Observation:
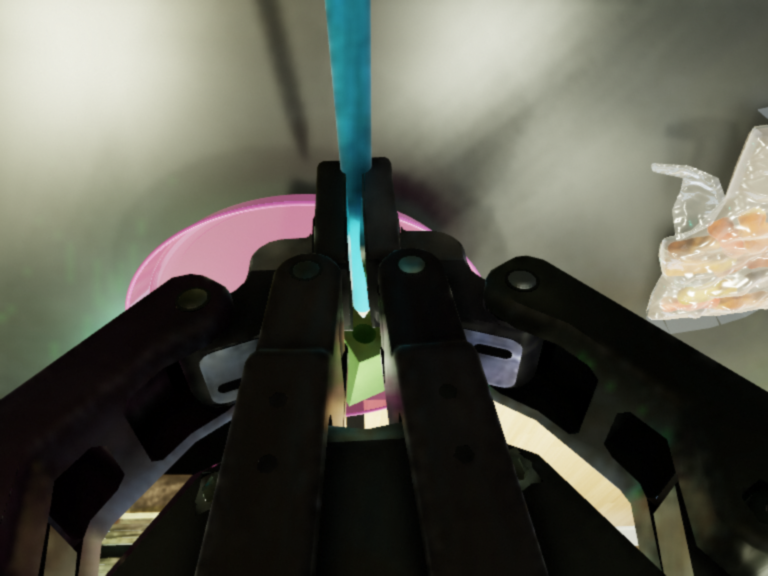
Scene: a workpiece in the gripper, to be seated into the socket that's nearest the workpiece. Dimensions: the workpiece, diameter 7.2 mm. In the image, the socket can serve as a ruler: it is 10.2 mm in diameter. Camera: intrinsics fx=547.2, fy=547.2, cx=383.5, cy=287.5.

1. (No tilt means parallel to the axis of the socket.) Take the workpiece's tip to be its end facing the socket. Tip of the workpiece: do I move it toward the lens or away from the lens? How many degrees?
Toward the lens, 19°
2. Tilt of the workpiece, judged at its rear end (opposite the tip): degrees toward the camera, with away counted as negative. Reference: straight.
19°
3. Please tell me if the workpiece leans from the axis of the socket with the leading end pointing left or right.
right
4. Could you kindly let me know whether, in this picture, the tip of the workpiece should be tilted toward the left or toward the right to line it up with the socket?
The tip should be tilted toward the left.
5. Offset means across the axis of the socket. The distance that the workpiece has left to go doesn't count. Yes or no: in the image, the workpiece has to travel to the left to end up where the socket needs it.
No
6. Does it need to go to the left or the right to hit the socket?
right
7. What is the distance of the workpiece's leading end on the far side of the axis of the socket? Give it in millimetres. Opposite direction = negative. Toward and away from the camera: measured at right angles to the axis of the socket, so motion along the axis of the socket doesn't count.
-3.2
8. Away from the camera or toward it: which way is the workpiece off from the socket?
toward
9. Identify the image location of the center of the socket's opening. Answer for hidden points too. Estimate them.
(364, 333)
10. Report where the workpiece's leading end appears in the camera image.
(363, 316)
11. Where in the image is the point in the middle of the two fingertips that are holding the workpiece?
(357, 193)
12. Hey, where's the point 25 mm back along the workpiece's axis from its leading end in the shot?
(362, 292)
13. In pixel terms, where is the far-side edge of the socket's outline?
(366, 324)
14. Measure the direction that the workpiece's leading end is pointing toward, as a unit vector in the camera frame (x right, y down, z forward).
[-0.02, 0.39, 0.92]
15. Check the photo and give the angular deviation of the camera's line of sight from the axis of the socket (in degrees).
36°
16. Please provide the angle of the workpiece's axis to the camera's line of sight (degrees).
20°
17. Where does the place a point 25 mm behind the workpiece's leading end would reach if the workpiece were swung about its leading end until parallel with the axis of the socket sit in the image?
(372, 275)
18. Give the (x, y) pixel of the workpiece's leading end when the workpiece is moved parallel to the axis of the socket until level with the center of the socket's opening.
(358, 338)
